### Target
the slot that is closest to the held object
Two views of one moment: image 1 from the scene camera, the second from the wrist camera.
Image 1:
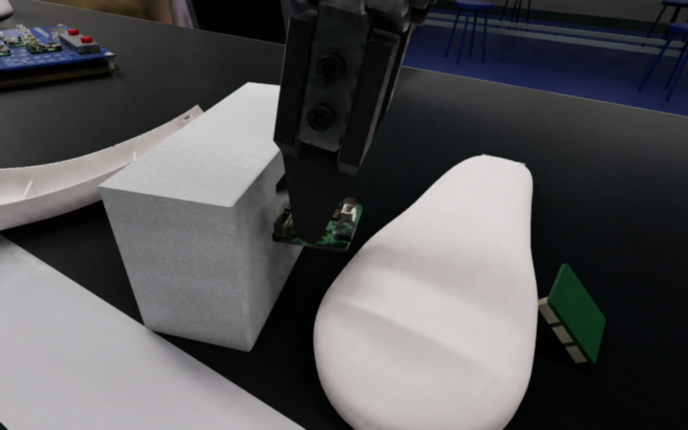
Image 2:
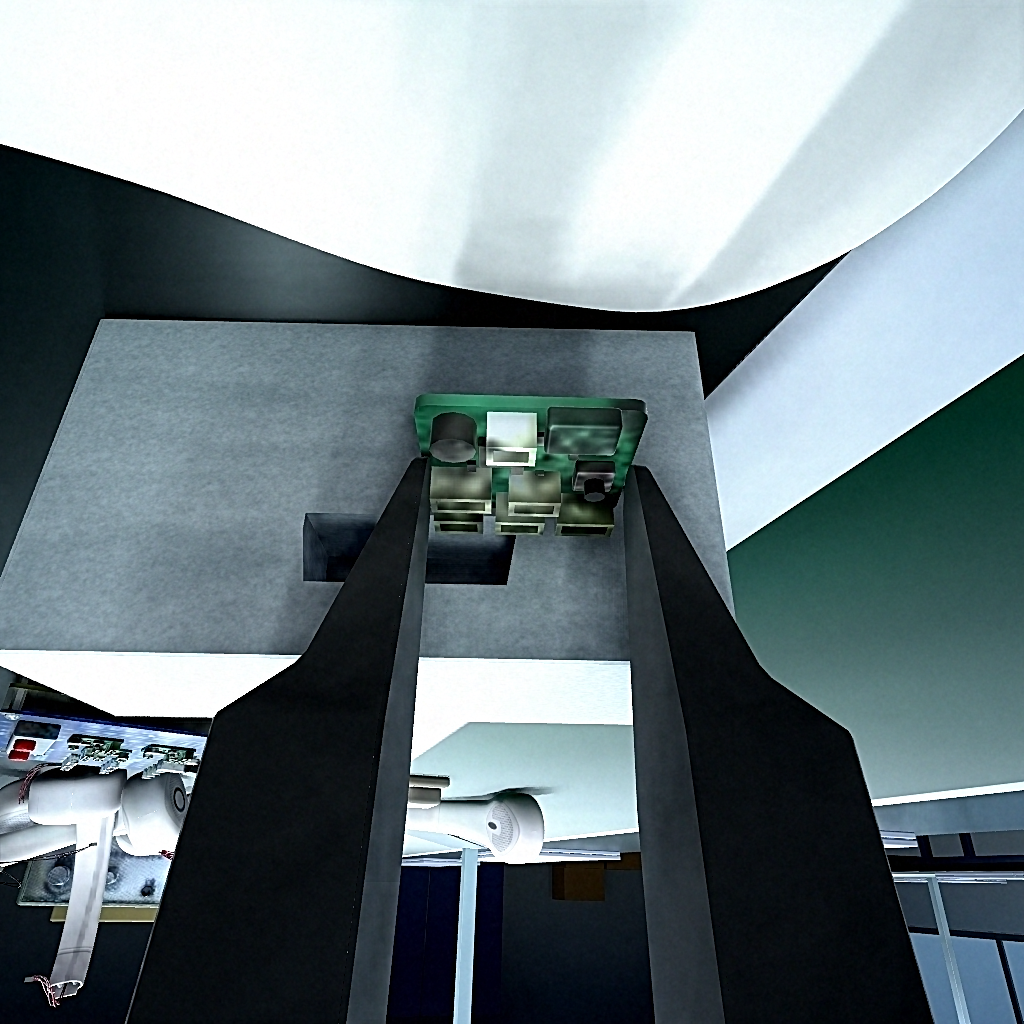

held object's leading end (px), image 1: (284, 211)
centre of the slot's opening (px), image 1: (290, 179)
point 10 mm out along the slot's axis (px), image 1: (318, 183)
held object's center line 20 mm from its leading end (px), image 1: (345, 220)
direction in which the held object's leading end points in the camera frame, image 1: [-0.97, -0.13, 0.20]
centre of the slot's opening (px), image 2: (408, 548)
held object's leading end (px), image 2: (522, 518)
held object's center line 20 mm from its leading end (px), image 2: (531, 435)
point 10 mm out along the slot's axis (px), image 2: (398, 512)
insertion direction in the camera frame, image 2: [-0.02, 0.47, 0.88]
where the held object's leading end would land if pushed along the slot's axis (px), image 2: (521, 529)
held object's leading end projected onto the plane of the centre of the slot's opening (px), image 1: (275, 210)

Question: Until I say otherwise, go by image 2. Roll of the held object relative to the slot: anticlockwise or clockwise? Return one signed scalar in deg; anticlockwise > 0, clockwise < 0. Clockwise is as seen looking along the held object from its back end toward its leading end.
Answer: 0

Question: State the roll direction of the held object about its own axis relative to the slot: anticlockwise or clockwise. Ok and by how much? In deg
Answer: 0 degrees

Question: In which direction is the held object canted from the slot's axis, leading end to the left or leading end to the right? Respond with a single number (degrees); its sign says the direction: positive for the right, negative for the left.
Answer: -1

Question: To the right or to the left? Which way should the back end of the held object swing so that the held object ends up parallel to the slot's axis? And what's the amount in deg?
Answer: left, 1 degree

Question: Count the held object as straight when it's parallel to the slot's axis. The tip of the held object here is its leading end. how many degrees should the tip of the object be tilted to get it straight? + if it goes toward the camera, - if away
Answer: +2°

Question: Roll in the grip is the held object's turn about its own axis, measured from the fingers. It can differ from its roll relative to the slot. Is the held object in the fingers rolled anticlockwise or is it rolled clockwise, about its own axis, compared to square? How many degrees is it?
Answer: anticlockwise, 1 degree

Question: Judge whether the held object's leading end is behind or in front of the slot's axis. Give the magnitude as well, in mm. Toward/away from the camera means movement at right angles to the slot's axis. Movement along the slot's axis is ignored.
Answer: behind, 1 mm

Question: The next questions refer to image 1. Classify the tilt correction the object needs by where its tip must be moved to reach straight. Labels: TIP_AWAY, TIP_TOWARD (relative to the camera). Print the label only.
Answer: TIP_TOWARD

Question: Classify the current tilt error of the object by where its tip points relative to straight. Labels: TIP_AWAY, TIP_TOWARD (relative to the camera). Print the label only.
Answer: TIP_AWAY
